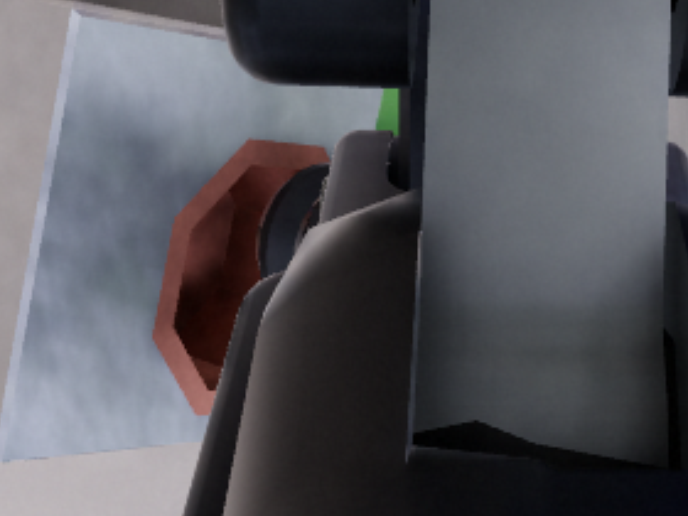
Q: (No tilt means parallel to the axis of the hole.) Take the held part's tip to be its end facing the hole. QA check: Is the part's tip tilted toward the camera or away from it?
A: The tip is tilted 4° away from the camera.
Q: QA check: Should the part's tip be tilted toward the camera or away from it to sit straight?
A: The tip should be tilted 4° toward the camera.
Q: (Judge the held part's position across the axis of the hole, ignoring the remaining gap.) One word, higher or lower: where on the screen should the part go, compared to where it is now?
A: lower
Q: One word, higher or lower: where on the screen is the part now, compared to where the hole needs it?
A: higher
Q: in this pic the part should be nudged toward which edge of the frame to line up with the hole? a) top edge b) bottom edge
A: b
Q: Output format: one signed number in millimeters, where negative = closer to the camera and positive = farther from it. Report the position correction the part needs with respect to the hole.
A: -3.4
